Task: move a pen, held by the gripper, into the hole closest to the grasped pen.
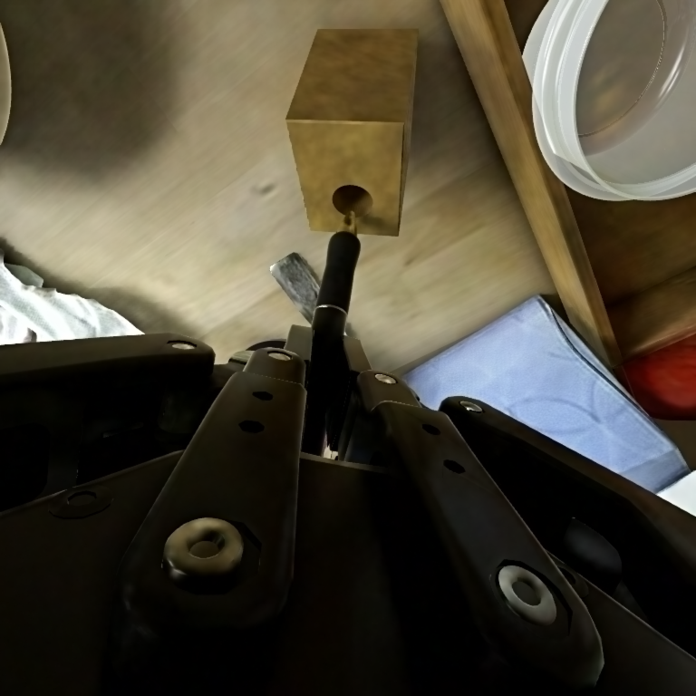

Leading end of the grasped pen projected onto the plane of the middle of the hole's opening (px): (351, 211)

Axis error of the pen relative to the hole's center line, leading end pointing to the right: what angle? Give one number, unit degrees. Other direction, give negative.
0
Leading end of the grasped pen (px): (351, 213)
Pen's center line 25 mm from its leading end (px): (341, 264)
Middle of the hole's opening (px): (352, 201)
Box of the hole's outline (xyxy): [332, 184, 373, 217]
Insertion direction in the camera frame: [0.16, -0.89, 0.44]
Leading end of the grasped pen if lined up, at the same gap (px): (352, 203)
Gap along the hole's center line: 0.0009 m

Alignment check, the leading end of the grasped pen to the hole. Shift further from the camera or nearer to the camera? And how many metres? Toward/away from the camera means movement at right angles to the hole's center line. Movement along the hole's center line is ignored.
0.0049 m nearer

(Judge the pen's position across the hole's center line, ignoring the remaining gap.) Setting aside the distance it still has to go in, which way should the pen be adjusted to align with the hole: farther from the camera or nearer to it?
Nearer
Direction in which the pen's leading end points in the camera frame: [0.15, -0.89, 0.43]
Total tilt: 0°
